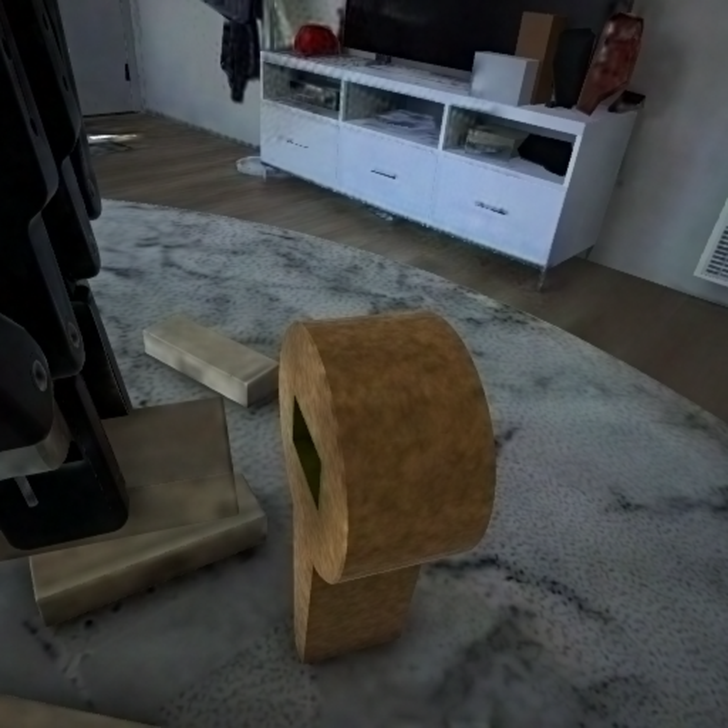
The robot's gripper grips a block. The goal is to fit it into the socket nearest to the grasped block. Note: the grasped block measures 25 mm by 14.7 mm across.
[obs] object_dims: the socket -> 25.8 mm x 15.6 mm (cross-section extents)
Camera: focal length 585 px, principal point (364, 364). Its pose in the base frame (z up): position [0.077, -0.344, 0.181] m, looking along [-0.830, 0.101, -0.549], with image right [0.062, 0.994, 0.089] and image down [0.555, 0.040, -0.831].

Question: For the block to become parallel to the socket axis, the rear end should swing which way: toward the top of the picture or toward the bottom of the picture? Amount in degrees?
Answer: Up, 1°

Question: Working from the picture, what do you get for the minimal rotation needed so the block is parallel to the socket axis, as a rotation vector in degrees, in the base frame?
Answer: [-4, -1, 3]

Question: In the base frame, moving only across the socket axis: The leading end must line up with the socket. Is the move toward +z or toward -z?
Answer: -z

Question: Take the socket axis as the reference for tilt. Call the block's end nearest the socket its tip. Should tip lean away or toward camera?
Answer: away

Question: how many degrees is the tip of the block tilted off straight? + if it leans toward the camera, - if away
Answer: +5°

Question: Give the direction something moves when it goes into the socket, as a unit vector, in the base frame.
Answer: [-0.26, 0.96, 0.00]

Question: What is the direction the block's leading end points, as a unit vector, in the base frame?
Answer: [-0.21, 0.97, 0.07]

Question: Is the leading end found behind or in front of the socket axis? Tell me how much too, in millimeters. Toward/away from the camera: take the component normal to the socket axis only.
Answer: In front, 1.9 mm

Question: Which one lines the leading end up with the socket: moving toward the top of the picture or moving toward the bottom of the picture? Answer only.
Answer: Down
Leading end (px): (230, 453)
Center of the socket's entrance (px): (305, 450)
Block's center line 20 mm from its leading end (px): (138, 468)
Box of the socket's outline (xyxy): [292, 393, 321, 512]
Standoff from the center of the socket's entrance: 17.7 mm
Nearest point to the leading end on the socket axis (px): (231, 462)
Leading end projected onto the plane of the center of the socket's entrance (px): (306, 441)
